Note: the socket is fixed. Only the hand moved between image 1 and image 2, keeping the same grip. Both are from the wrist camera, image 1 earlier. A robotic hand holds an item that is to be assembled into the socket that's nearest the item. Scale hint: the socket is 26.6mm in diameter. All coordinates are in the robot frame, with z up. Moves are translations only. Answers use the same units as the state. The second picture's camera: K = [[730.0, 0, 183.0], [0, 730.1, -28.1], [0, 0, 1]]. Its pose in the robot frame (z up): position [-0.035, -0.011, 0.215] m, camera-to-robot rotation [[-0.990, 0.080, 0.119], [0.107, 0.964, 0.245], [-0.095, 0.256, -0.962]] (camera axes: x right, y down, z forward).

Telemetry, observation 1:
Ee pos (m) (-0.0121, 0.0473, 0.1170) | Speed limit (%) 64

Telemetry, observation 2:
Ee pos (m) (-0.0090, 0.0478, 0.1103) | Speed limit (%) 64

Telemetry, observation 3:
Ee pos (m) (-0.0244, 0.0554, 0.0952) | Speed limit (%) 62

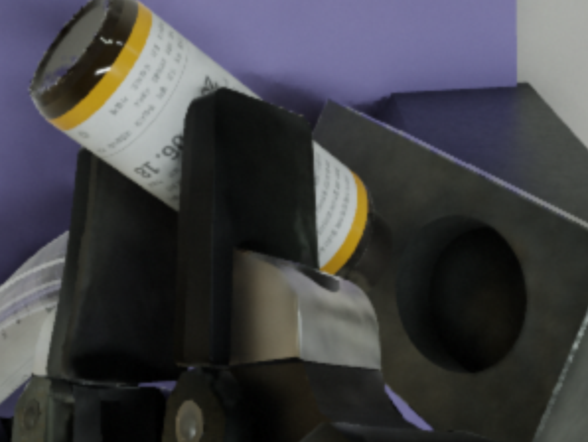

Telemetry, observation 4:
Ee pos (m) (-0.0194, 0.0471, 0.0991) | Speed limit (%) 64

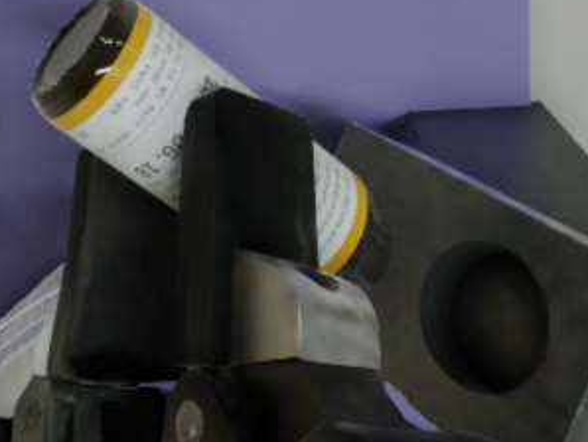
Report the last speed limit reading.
64%
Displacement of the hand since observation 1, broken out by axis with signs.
(-0.0073, -0.0002, -0.0179)
